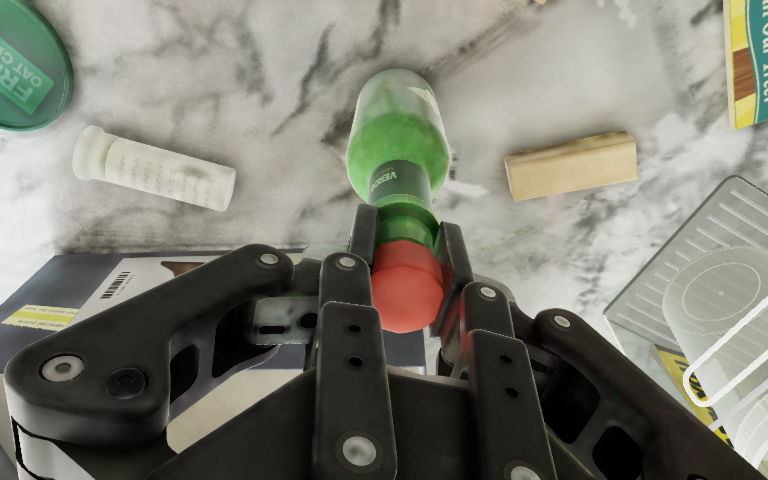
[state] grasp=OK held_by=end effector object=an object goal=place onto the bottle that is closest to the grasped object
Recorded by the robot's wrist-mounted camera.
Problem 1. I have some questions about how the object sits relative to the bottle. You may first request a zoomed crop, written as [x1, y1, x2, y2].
[350, 210, 460, 320]
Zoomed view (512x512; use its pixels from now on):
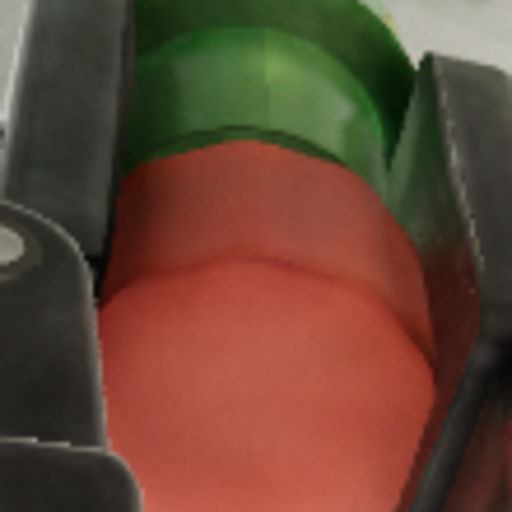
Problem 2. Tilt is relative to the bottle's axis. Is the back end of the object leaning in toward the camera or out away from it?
toward
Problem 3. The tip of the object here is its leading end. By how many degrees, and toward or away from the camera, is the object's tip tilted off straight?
4 degrees, away from the camera.
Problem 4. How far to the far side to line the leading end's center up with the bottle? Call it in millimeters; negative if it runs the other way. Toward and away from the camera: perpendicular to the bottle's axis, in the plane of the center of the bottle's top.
-0.4
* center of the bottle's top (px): (236, 256)
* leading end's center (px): (240, 298)
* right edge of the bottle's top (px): (391, 254)
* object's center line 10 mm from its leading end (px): (244, 382)
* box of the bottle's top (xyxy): [86, 129, 387, 378]
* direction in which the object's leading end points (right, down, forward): [0.01, -0.45, 0.89]
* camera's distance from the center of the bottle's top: 15.4 cm
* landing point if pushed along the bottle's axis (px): (239, 262)
